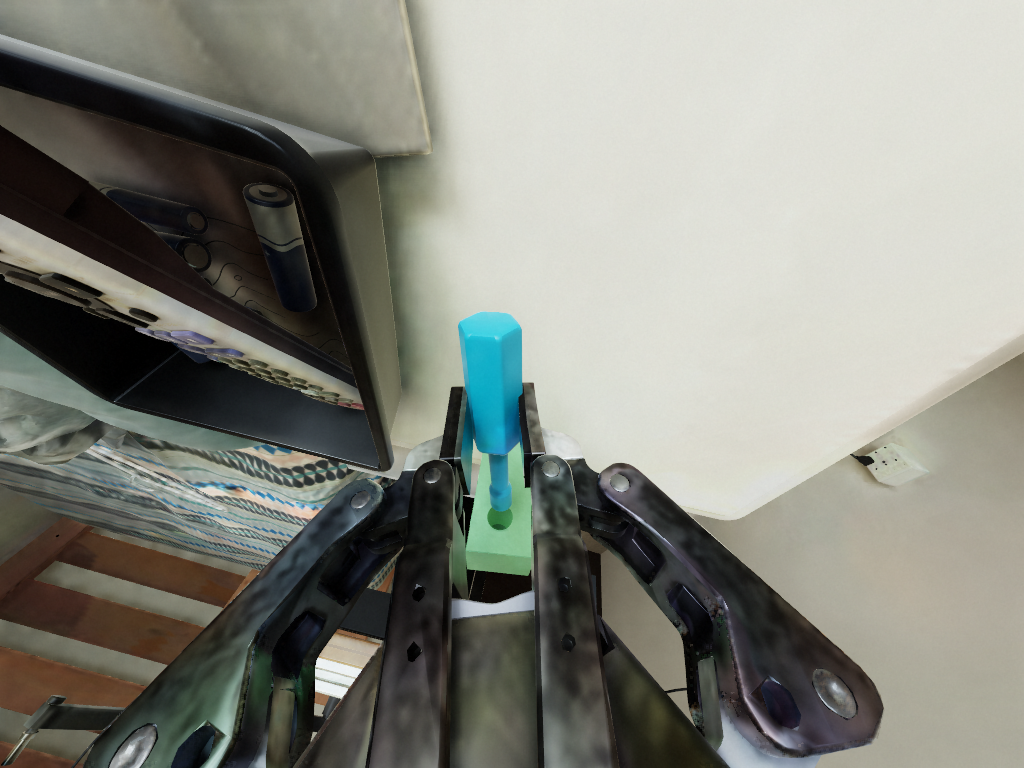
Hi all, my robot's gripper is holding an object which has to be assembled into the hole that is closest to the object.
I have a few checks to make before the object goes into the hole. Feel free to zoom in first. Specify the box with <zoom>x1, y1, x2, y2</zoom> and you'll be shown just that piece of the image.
<zoom>450, 420, 580, 550</zoom>
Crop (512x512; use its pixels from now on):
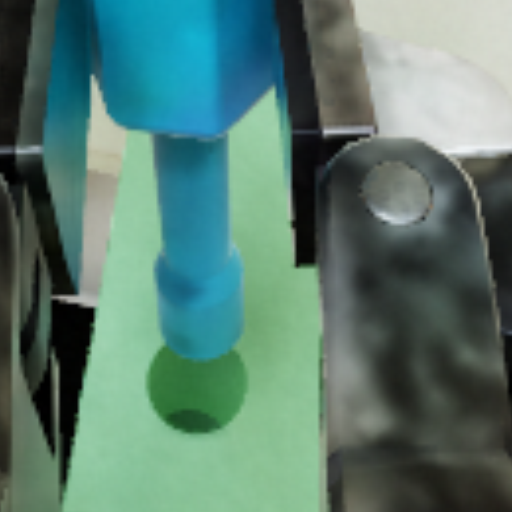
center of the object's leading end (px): (202, 321)
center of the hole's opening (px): (197, 381)
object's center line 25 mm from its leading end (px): (196, 212)
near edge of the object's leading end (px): (196, 362)
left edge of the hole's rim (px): (146, 375)
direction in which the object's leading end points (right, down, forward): [0.01, 0.79, 0.61]
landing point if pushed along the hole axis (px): (196, 370)
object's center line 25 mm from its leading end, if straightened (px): (212, 231)
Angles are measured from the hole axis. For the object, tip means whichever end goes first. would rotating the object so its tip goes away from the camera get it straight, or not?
yes
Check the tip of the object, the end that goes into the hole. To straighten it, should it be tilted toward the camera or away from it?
Away from it
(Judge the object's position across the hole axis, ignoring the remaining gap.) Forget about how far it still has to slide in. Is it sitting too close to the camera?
No
